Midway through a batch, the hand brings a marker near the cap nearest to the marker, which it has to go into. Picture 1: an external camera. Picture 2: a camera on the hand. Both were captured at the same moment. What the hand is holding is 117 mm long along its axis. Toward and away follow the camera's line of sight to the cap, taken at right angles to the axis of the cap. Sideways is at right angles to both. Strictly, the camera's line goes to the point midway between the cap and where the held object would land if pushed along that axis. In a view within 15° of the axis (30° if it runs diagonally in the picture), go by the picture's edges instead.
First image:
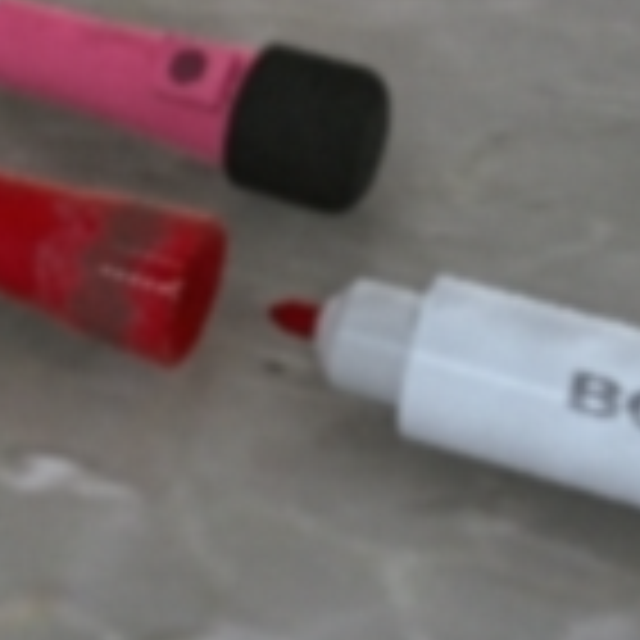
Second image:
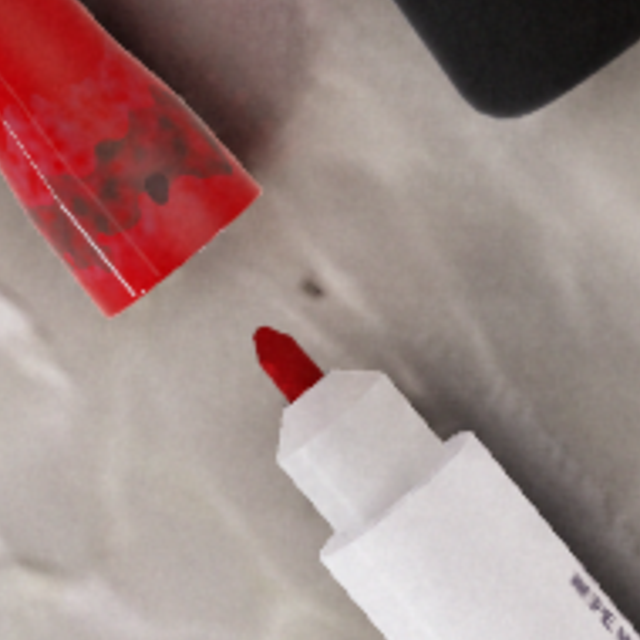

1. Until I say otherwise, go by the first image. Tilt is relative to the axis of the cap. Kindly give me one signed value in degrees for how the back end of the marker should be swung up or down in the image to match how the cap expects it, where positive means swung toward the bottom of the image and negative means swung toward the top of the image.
+2°
